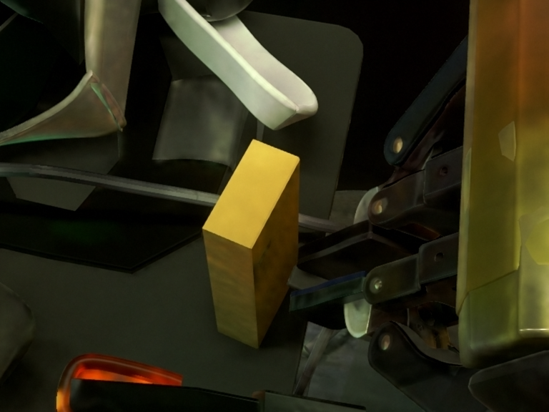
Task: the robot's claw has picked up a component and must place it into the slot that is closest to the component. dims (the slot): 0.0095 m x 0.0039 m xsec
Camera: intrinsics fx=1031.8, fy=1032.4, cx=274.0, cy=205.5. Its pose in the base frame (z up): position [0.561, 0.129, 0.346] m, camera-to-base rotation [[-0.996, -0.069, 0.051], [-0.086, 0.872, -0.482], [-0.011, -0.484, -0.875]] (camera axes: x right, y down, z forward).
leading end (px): [290, 274]
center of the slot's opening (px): [264, 253]
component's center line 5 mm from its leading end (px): [304, 280]
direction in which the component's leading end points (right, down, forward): [-0.90, -0.42, -0.11]
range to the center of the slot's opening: 33.4 cm
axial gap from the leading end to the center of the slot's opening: 9.1 mm
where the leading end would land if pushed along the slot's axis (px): [265, 264]
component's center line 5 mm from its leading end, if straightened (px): [304, 280]
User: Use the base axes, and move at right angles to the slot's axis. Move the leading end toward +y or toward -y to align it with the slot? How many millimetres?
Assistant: 0.4 mm +y
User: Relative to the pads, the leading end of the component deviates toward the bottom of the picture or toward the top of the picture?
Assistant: up
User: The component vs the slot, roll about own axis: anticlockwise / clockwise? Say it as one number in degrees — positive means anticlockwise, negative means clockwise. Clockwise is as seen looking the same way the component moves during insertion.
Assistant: 0.5
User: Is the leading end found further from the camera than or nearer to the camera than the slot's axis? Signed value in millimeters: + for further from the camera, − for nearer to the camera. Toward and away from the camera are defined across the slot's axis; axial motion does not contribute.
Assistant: 8.3
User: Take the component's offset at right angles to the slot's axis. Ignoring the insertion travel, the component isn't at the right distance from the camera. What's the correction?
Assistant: Bring it closer to the camera.
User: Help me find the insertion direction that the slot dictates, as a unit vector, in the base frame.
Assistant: [0.94, -0.35, 0.00]
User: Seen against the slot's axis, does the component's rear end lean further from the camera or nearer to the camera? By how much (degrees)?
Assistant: 18.9 deg further
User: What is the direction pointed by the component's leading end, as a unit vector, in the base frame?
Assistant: [0.92, -0.24, 0.31]
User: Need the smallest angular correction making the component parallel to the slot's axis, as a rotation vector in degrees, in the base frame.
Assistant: [6, 17, -6]
